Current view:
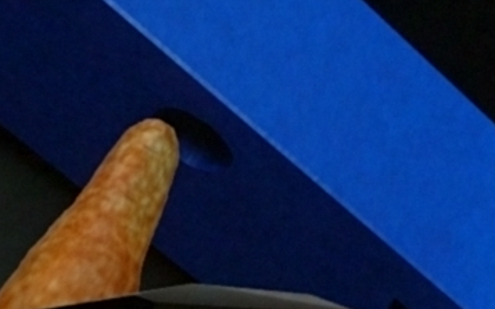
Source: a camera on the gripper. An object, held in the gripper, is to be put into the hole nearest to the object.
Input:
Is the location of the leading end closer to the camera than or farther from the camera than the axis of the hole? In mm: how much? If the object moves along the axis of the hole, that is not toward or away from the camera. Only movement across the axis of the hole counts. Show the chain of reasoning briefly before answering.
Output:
Leading end at [164, 121], hole at [190, 140]
Gap along the axis ≈ 3.2 mm
Pushed straight in, it lands at [176, 103]
Its miss has a component of 22.7 px closer to the camera
Scale that way ≈ 3.43 px/mm
Offset = 22.7 / 3.43 = 6.6 mm
Answer: Closer, 6.6 mm
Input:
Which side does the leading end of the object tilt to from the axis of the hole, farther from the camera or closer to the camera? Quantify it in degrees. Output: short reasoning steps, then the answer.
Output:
If it were straight, the object would be seen about 63° from end-on
It's seen about 69° from end-on
Its tail end leans 69 - 63 = 6° farther from the camera, so its leading end points closer to the camera
Answer: Closer, 6°
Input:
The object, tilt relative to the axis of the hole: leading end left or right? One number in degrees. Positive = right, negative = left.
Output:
-5
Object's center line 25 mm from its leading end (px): [81, 280]
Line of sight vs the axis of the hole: 63°
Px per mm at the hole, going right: 7.0
